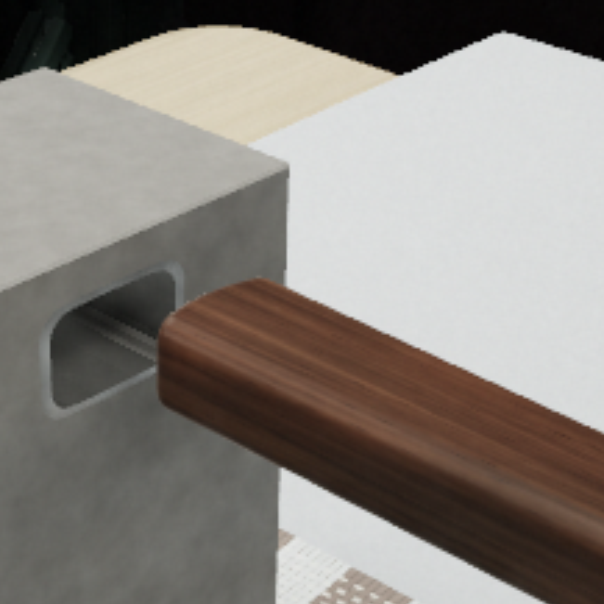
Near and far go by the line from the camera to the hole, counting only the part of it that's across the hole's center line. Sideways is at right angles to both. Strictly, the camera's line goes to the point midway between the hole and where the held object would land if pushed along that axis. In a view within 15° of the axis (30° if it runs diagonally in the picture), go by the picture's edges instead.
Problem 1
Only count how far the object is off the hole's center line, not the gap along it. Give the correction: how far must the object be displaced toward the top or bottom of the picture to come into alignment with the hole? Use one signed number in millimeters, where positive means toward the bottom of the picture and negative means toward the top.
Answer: +4.2 mm
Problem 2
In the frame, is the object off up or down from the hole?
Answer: up
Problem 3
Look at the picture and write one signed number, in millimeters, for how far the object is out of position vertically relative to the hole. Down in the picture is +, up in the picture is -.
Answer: -4.2 mm
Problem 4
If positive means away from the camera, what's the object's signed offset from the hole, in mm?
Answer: -2.9 mm
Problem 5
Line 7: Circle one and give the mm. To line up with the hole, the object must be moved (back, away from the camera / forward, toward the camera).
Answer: Back, away from the camera, 2.9 mm
